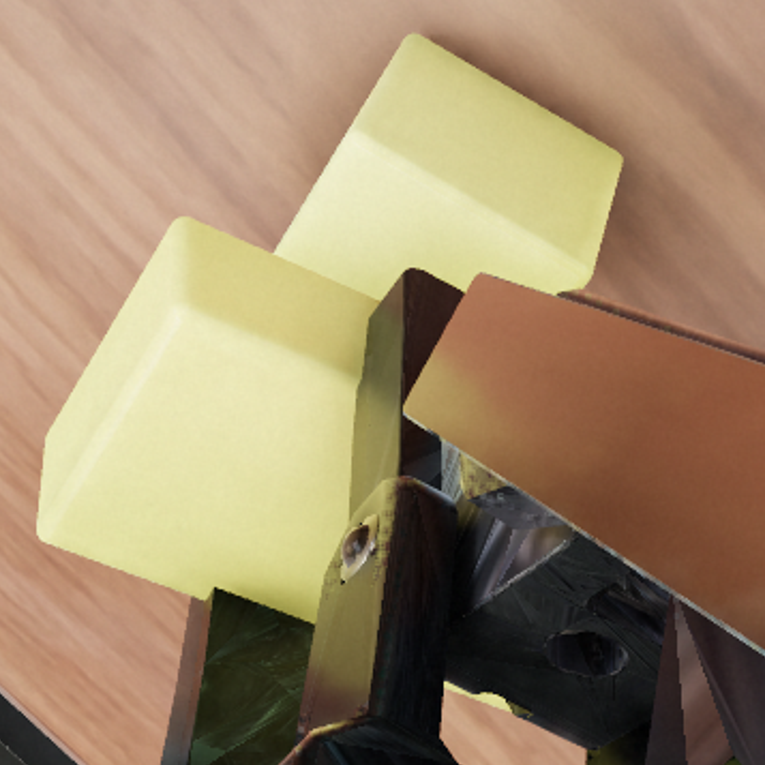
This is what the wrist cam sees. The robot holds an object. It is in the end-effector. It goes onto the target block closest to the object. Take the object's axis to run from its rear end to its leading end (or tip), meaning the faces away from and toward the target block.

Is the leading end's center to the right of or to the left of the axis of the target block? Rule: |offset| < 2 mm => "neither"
right
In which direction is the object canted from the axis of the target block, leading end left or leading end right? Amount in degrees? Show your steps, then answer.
Leading end at (386, 441)
10 mm back along its center line: (397, 508)
If it were straight, that would be at (363, 499)
The difference has a component of 35.4 px right
At about 10.83 px/mm, that's 35.4 / 10.83 = 3.3 mm
Its rear end leans asin(3.3 / 10) = 19° that way, so its leading end points left
=> 19 degrees left
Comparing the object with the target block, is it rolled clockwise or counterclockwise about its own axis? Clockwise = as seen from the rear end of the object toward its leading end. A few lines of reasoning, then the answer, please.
Across its leading end, its midline runs from (106, 327) to (639, 545)
Matched to the target block, that would run from (102, 334) to (644, 538)
So it's rolled about 2° clockwise
=> clockwise
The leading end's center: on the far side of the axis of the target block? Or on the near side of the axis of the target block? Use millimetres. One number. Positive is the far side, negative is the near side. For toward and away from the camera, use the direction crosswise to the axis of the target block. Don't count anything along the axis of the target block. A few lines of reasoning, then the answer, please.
Leading end at (386, 441), target block at (404, 301)
Gap along the axis ≈ 20.1 mm
Pushed straight on, it lands at (428, 340)
Its miss has a component of 26.5 px to the far side
Scale that way ≈ 8.05 px/mm
Offset = 26.5 / 8.05 = 3.3 mm
=> 3.3
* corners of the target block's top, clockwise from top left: (349, 123), (598, 275), (455, 464), (227, 326)
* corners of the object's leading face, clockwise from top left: (177, 206), (724, 446), (560, 636), (42, 437)
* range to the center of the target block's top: 18.9 cm
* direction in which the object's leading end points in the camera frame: [-0.04, -0.58, 0.81]
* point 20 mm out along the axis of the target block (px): (360, 399)
